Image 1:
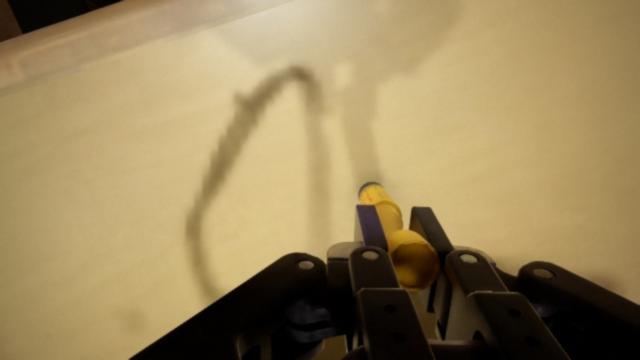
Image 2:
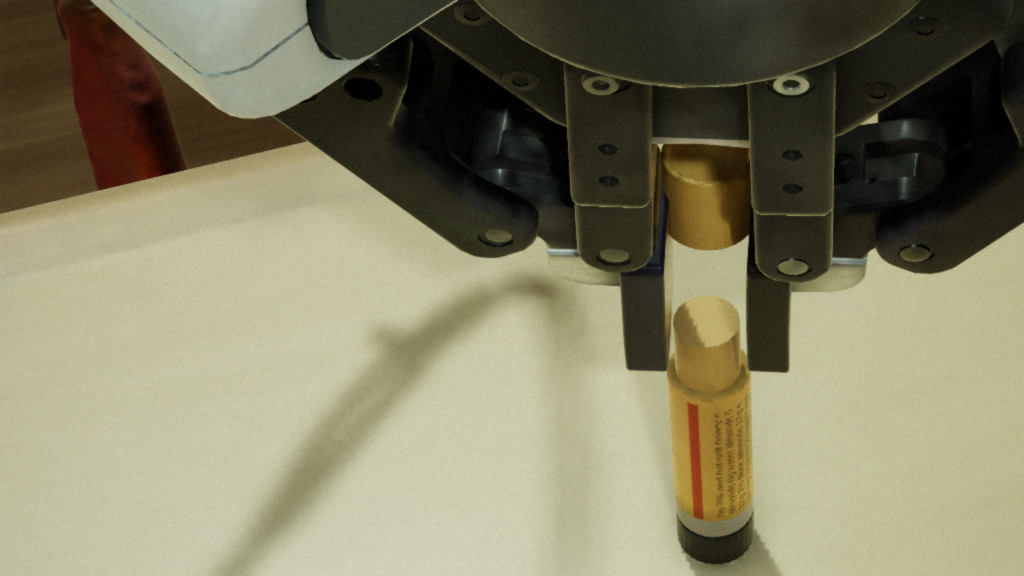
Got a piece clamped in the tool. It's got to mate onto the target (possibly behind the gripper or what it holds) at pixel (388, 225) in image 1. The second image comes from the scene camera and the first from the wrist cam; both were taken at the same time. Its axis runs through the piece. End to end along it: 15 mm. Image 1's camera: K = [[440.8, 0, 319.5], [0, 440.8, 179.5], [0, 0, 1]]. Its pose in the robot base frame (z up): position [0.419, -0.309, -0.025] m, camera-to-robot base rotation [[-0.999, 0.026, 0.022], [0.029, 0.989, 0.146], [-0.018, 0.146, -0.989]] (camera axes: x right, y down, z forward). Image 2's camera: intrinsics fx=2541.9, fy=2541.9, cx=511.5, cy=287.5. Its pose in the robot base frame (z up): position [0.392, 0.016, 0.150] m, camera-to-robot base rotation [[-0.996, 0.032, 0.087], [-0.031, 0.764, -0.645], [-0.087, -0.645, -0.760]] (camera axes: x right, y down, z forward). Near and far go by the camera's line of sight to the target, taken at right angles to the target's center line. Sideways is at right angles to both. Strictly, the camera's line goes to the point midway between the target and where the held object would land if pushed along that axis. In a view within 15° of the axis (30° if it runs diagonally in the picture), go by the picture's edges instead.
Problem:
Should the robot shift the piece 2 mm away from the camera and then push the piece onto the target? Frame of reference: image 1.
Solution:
No. That move goes the wrong way. Tilt the piece's back end 3° left and 2° away from the camera, pivoting on its leading end. Move the piece 2 mm towards the camera. Then slide it straight on.
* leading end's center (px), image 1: [404, 252]
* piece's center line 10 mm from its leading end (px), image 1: [410, 261]
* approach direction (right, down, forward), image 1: [0.02, -0.15, 0.99]
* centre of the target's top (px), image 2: [706, 321]
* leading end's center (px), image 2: [708, 218]
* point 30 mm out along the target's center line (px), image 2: [701, 205]
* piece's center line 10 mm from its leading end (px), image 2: [708, 175]
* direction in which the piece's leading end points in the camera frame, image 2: [0.06, 0.69, 0.72]
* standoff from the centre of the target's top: 29 mm
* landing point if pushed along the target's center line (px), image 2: [713, 328]
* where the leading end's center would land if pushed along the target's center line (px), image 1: [391, 229]
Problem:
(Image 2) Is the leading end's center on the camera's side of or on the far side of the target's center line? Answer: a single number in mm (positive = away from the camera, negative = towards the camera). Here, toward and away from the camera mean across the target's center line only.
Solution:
-2
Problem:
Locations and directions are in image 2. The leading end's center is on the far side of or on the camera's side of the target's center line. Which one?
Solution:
camera's side
